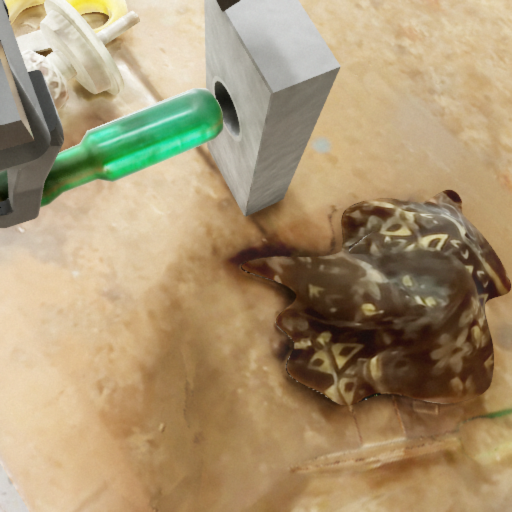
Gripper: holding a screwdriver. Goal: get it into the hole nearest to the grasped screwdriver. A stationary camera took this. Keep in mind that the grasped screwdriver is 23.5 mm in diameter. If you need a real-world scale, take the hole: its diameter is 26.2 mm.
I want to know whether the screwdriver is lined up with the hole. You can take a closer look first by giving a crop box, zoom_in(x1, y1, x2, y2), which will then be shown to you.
zoom_in(40, 0, 320, 280)
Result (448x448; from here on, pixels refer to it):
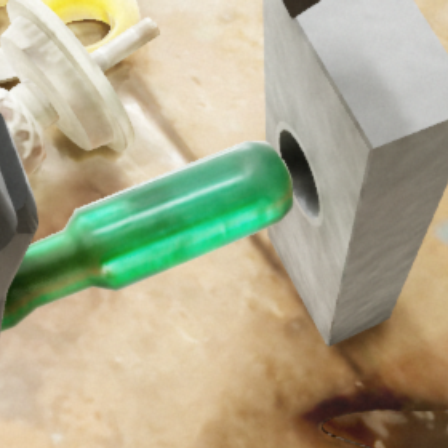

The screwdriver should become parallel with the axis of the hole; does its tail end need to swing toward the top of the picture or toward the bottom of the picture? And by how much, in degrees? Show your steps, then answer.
Leading end at (285, 173)
50 mm back along its center line: (121, 239)
If it were straight, that would be at (120, 237)
The difference has a component of 2.3 px toward the bottom of the picture
At about 3.95 px/mm, that's 2.3 / 3.95 = 0.6 mm
Its tail end leans asin(0.6 / 50) = 1° that way, so its leading end points toward the top of the picture
Final answer: 1° up

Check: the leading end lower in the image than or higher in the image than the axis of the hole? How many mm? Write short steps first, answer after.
Leading end at (285, 173), hole at (298, 175)
Gap along the axis ≈ 4.0 mm
Pushed straight in, it lands at (298, 168)
Its miss has a component of 7.1 px toward the top of the picture
Scale that way ≈ 3.66 px/mm
Offset = 7.1 / 3.66 = 1.9 mm
Final answer: 1.9 mm higher
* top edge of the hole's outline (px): (282, 129)
